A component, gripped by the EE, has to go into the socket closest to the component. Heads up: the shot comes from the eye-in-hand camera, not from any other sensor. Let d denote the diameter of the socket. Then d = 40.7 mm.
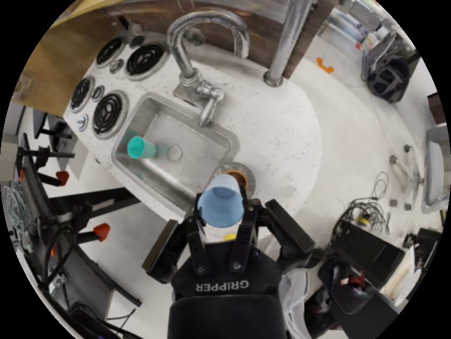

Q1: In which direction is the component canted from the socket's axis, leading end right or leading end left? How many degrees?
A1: 0°
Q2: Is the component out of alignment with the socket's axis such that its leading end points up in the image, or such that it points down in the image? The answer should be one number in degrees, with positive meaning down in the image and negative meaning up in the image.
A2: -14
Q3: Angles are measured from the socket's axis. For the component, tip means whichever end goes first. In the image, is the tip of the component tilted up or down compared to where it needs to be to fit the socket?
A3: up
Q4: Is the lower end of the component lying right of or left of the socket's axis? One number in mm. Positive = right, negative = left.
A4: -12
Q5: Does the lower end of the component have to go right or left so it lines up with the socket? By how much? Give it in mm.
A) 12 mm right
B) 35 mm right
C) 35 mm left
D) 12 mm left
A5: A
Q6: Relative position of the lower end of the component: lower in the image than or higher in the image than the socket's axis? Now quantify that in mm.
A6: lower, 1 mm
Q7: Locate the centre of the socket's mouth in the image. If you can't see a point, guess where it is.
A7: (233, 184)
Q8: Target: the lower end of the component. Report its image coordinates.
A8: (224, 186)
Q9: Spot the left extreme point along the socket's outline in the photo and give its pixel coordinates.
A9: (220, 184)
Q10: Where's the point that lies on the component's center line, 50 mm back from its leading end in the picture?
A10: (222, 201)
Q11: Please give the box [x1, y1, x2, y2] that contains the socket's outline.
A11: [220, 171, 246, 197]
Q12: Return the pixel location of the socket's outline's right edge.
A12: (246, 184)
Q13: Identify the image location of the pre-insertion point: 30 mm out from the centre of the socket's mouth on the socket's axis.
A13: (233, 186)
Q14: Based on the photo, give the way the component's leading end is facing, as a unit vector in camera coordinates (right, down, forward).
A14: [0.05, -0.23, 0.97]
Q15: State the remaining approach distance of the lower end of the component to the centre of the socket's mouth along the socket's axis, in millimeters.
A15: Unclear from nearly end-on: probably 11 to 37 mm. A look from the side would help.
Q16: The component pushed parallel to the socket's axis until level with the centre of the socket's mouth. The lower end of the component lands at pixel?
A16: (225, 185)
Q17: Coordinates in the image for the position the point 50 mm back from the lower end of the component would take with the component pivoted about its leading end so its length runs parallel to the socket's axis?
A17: (222, 190)
